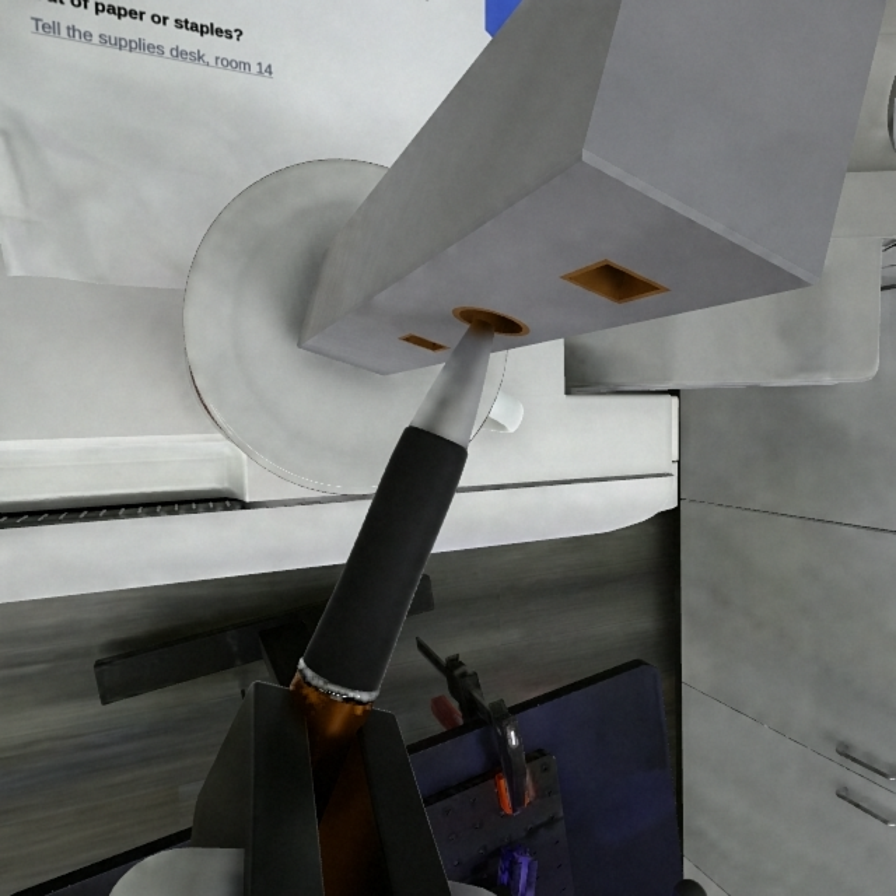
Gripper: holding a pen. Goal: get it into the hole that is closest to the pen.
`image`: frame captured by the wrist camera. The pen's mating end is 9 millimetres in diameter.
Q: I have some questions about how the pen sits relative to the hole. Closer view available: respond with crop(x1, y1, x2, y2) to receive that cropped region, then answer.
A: crop(320, 240, 580, 500)
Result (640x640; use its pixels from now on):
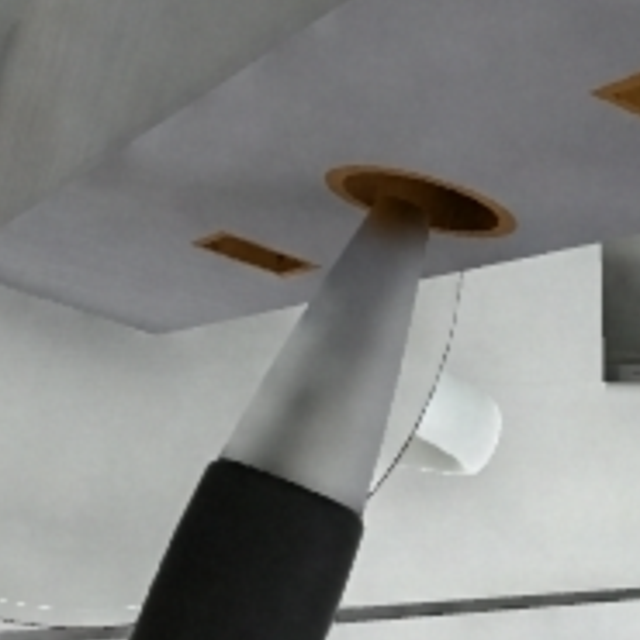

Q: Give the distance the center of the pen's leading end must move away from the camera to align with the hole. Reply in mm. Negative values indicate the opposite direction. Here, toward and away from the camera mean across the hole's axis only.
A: 0

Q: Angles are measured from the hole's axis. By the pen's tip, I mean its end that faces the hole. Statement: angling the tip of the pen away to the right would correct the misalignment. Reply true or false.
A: false

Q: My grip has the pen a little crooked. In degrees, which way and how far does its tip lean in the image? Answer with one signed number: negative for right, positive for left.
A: -7.3°

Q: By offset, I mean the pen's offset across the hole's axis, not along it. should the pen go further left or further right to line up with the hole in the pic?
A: further right

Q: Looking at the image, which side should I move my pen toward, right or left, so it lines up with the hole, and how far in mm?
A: Right, 1 mm

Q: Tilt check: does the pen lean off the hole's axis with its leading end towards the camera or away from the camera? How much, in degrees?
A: Away, 0.3 deg
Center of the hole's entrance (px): (420, 203)
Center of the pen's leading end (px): (405, 208)
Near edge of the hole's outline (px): (426, 181)
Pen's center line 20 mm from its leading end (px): (277, 515)
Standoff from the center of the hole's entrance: 0 mm
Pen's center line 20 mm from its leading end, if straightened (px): (318, 529)
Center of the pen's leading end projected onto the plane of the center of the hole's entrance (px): (407, 201)
